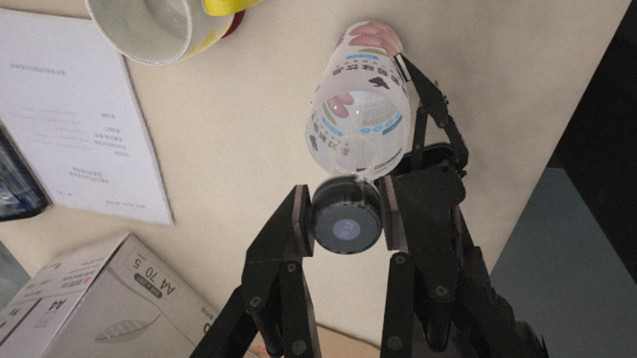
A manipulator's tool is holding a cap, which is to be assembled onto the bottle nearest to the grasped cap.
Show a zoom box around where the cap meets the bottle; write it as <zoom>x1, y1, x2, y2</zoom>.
<zoom>260, 150, 430, 320</zoom>
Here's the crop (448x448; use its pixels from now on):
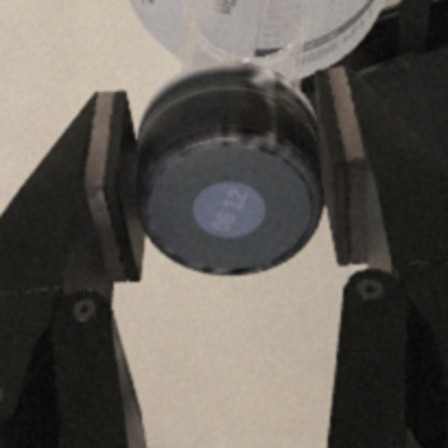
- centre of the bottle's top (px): (240, 66)
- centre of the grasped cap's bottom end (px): (227, 136)
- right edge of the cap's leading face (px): (317, 145)
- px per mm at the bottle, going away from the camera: 3.8
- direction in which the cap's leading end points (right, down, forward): [0.05, -0.53, 0.85]
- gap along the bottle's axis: 27 mm
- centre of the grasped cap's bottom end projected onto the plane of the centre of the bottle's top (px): (241, 44)
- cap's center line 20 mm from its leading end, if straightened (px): (215, 220)
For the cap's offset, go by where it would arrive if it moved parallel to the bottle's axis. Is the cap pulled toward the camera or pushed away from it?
pulled
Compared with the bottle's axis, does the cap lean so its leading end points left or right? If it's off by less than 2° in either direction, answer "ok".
left
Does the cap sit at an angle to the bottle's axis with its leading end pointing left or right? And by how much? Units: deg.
left, 5.9°
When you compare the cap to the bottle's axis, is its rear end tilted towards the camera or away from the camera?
towards
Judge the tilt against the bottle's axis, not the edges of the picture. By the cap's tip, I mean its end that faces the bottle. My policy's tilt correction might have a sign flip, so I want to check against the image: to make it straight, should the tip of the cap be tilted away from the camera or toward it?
The tip should be tilted toward the camera.
